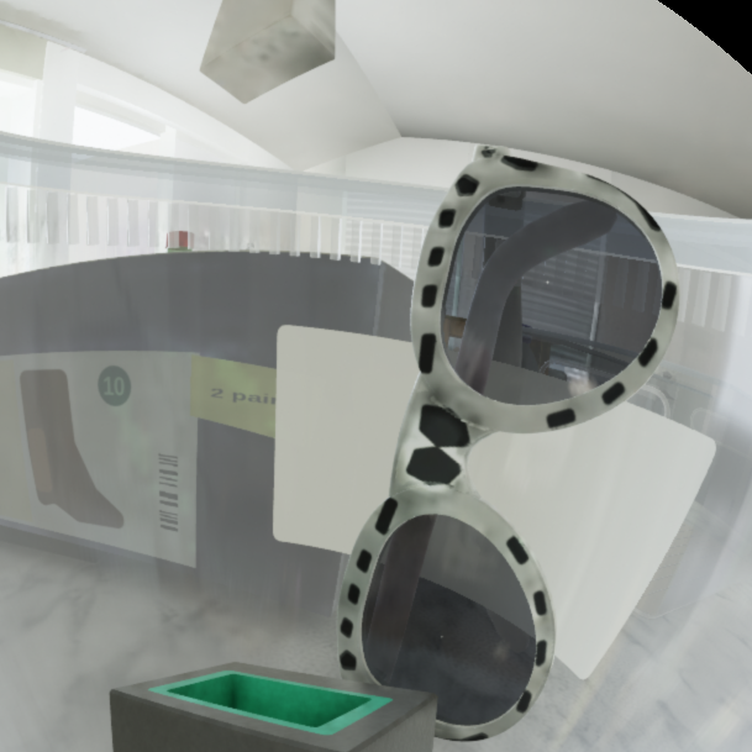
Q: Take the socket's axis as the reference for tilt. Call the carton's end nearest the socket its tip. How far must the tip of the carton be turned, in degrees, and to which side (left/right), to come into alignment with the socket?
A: 5 degrees, right
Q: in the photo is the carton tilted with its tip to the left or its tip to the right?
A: left
